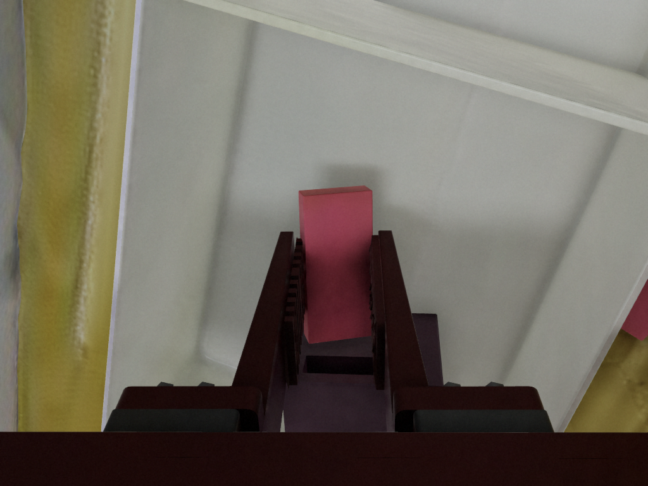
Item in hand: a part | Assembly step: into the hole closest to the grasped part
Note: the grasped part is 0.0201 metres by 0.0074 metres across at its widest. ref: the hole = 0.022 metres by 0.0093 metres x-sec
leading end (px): [338, 334]
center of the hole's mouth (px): [339, 364]
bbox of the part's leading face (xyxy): [303, 326, 373, 344]
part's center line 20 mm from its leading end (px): [337, 273]
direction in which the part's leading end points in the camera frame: [0.03, 0.95, 0.30]
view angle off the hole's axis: 55 deg
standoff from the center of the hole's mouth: 8.9 mm
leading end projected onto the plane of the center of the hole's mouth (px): [339, 359]
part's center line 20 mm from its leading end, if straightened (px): [336, 276]
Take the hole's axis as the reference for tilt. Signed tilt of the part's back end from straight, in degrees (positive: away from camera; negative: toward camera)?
+7°
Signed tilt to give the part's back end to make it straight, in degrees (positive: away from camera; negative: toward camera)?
-7°
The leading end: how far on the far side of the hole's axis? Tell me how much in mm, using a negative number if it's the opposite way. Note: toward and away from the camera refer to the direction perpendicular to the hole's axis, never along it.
3.0
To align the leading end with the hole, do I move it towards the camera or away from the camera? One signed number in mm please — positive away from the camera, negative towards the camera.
-3.0
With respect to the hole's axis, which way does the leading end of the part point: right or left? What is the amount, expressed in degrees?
1 deg left
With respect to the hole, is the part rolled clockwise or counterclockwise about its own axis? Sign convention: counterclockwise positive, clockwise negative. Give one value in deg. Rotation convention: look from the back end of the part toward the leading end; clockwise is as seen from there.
20
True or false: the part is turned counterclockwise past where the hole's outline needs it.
True
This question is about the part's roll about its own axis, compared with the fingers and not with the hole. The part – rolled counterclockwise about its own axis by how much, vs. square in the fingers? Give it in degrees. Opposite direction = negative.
16
